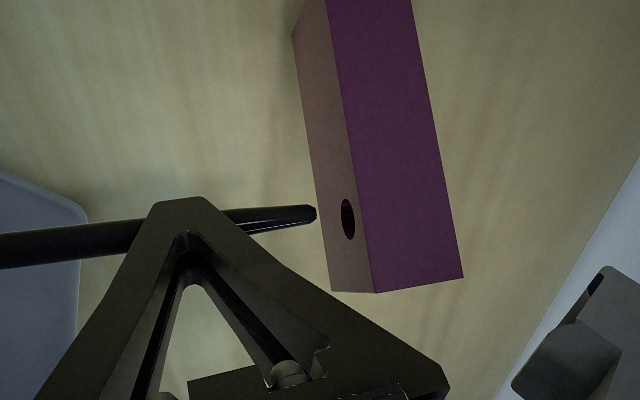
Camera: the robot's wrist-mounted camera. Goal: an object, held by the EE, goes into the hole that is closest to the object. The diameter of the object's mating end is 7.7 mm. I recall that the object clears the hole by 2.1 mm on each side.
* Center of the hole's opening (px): (347, 219)
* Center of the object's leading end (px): (315, 213)
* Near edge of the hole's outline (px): (354, 218)
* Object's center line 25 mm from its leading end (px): (227, 223)
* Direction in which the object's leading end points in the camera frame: [0.96, -0.11, 0.27]
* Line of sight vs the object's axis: 75°
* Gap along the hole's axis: 8.2 mm
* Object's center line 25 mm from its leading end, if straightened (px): (227, 224)
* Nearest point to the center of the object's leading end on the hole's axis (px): (320, 223)
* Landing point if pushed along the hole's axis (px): (341, 209)
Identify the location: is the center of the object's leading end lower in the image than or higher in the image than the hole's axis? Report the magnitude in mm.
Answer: Higher, 2.9 mm
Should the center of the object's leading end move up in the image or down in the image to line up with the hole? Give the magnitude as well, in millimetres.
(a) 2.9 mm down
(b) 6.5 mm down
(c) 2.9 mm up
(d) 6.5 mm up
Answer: a
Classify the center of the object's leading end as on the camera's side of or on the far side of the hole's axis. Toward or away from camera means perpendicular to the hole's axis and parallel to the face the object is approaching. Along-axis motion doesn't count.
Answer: Far side
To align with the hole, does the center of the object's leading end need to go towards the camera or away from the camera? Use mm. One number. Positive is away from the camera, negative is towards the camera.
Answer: -4.0
